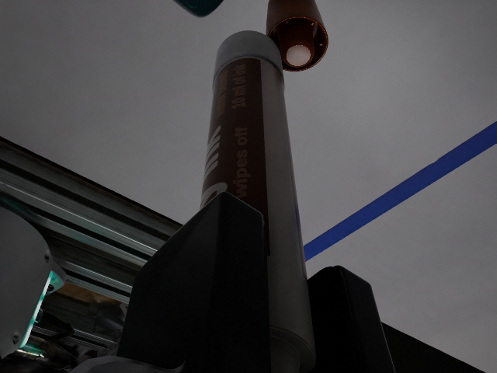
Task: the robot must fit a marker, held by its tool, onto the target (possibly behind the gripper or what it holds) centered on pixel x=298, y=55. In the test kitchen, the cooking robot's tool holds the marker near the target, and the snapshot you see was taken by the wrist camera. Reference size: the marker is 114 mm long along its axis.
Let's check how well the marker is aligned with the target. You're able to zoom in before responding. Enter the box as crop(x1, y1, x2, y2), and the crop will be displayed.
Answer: crop(110, 0, 350, 240)
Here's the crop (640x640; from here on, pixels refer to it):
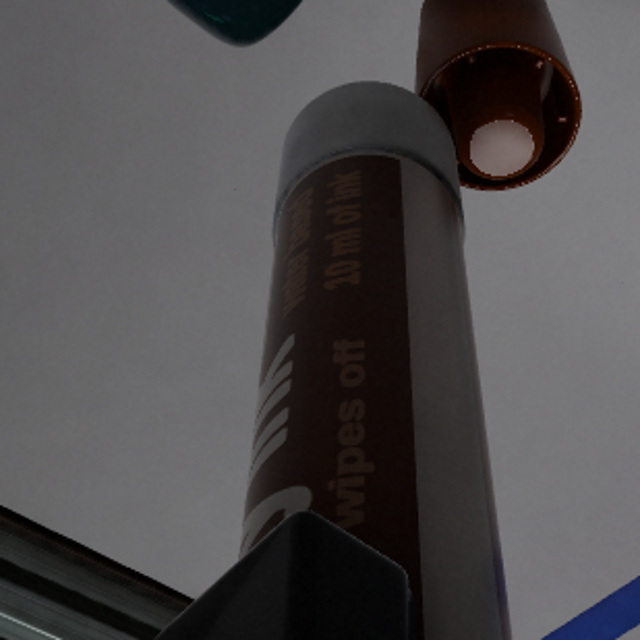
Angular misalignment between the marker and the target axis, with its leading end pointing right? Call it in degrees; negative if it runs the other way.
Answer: -1
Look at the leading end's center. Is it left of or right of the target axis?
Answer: Left
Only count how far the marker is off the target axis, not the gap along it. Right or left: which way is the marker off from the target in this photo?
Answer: It's off to the left.
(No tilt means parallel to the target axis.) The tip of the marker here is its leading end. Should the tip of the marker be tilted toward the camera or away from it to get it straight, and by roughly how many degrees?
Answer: Toward the camera, 9°
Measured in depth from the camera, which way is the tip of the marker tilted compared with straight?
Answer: Away from the camera
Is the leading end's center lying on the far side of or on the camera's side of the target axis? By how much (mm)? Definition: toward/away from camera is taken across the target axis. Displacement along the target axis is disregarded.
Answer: 1.4 mm to the camera's side
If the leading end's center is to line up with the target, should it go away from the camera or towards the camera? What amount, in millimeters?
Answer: 1.4 mm away
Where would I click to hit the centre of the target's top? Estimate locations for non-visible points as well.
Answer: (501,148)
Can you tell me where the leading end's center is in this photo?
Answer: (368,165)
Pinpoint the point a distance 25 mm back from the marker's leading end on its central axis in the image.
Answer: (369,284)
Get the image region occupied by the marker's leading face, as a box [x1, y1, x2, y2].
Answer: [280, 79, 456, 244]
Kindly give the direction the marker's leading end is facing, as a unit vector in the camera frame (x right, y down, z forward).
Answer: [0.00, -0.61, 0.79]
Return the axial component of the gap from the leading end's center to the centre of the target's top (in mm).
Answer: 3.3
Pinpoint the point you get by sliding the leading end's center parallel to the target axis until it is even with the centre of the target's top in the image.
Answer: (368,147)
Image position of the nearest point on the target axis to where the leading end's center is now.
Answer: (503,166)
